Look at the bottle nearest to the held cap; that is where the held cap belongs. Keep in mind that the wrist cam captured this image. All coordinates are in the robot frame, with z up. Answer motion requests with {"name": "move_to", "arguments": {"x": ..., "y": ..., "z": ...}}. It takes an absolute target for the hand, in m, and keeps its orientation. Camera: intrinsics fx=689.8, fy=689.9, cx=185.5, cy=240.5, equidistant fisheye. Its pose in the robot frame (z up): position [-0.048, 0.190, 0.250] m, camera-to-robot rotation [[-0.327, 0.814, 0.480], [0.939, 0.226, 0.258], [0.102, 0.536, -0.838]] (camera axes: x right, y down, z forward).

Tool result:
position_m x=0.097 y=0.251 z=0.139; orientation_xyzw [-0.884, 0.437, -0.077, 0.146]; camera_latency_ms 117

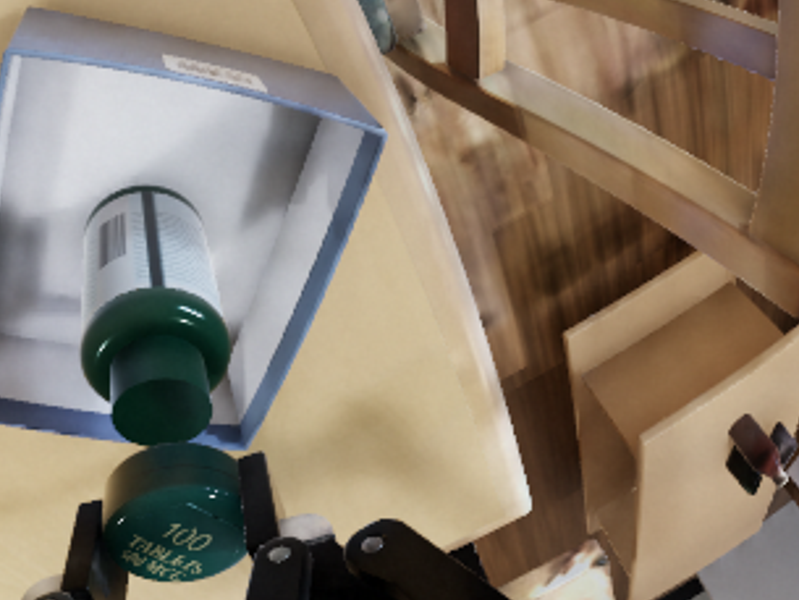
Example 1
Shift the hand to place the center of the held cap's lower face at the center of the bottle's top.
{"name": "move_to", "arguments": {"x": 0.098, "y": 0.250, "z": 0.109}}

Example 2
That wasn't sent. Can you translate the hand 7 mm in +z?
{"name": "move_to", "arguments": {"x": 0.097, "y": 0.251, "z": 0.146}}
